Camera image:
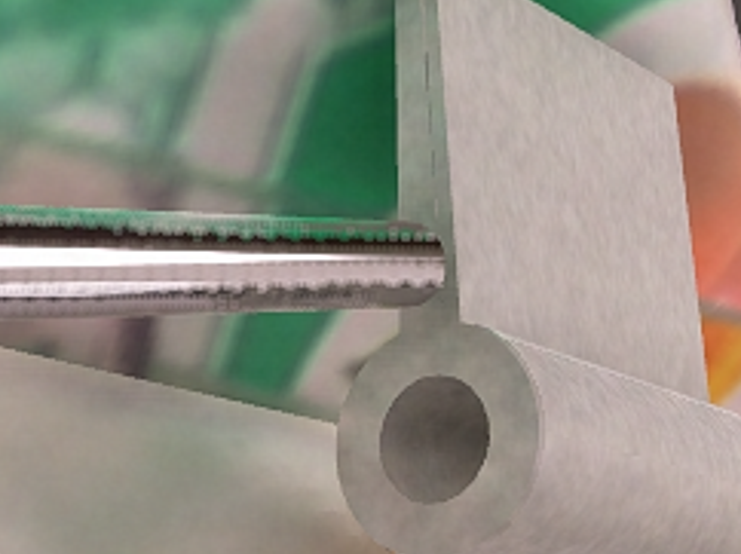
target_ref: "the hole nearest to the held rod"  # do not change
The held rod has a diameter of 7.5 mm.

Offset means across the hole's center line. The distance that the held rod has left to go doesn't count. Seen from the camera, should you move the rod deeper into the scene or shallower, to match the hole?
Shallower
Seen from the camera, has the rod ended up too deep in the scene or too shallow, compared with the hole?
Too deep
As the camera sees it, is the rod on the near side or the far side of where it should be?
the far side
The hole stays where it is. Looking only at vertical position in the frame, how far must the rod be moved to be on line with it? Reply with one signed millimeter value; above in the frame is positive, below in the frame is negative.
-14.0 mm
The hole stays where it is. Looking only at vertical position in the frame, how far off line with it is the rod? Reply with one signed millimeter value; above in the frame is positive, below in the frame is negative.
+14.0 mm
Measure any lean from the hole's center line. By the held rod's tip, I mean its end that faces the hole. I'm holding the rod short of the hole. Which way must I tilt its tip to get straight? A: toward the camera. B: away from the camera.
A
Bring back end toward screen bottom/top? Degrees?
Toward screen top, 10.2°
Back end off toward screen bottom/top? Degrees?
Toward screen bottom, 10.2°
